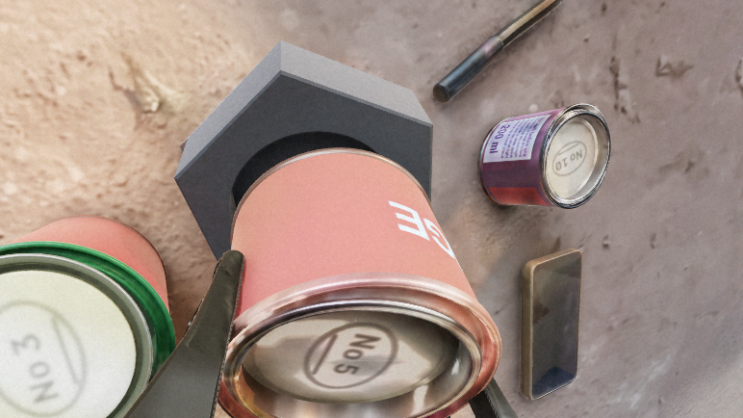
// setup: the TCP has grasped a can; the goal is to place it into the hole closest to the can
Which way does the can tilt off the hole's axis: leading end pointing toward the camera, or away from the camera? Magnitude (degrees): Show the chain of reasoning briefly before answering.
Leading end at (333, 244)
50 mm back along its center line: (345, 345)
If it were straight, that would be at (348, 349)
The difference has a component of 4.1 px toward the camera
At about 1.86 px/mm, that's 4.1 / 1.86 = 2.2 mm
Its tail end leans asin(2.2 / 50) = 3° that way, so its leading end points away from the camera
Final answer: away, 3°
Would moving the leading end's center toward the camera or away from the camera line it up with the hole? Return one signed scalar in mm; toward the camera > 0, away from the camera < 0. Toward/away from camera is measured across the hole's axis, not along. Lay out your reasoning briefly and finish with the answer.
Leading end at (333, 244), hole at (315, 214)
Gap along the axis ≈ 44.4 mm
Pushed straight in, it lands at (324, 184)
Its miss has a component of 28.4 px toward the camera
Scale that way ≈ 1.73 px/mm
Offset = 28.4 / 1.73 = 16.4 mm
Final answer: -16.4
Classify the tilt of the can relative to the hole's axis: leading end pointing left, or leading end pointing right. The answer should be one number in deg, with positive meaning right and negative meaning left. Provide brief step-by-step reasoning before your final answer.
Leading end at (333, 244)
50 mm back along its center line: (345, 345)
If it were straight, that would be at (348, 349)
The difference has a component of 2.1 px left
At about 3.24 px/mm, that's 2.1 / 3.24 = 0.6 mm
Its tail end leans asin(0.6 / 50) = 1° that way, so its leading end points right
Final answer: 1
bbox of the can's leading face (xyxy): [231, 147, 433, 312]
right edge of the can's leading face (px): (434, 233)
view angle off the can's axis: 38°
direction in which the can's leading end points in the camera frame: [-0.06, -0.69, 0.72]
